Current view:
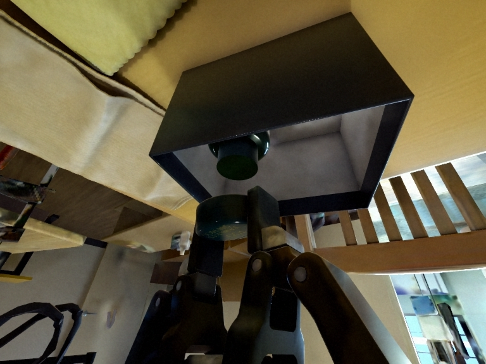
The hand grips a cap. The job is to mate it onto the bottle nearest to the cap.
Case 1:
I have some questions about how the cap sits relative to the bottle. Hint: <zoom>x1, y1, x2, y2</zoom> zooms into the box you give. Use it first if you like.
<zoom>160, 120, 330, 290</zoom>
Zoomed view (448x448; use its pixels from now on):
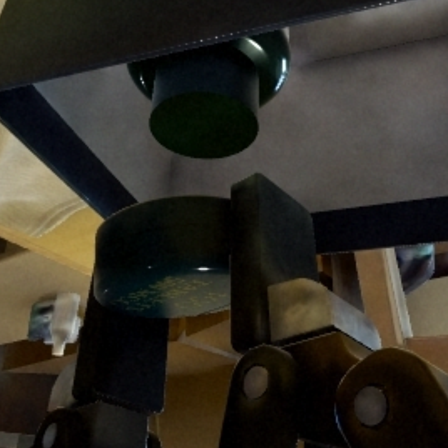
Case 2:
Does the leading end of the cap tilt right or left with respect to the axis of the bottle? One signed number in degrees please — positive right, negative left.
-9
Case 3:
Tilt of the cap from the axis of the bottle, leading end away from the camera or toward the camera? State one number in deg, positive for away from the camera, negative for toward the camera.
-4
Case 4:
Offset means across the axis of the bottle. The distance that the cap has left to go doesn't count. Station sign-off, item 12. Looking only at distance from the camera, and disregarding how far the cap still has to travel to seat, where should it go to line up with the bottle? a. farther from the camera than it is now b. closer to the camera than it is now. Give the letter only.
a
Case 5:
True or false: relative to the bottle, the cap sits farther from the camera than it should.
False
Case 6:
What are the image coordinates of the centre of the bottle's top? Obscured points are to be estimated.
(203, 128)
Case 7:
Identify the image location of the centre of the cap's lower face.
(181, 231)
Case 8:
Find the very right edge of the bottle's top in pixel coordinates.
(258, 132)
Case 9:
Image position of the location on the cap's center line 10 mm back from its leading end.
(184, 272)
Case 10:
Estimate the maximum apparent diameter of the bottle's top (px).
110
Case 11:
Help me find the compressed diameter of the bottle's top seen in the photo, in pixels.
67
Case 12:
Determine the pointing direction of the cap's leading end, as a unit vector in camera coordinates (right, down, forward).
[-0.11, -0.86, 0.49]
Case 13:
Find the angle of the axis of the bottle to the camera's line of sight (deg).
52
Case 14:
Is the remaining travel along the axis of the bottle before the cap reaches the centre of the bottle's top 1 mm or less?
no
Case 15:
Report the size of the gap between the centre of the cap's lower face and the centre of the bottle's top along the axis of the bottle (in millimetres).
35
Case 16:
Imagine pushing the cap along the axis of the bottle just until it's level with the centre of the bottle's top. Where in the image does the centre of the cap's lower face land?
(190, 115)
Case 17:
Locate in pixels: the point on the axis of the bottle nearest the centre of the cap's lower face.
(196, 242)
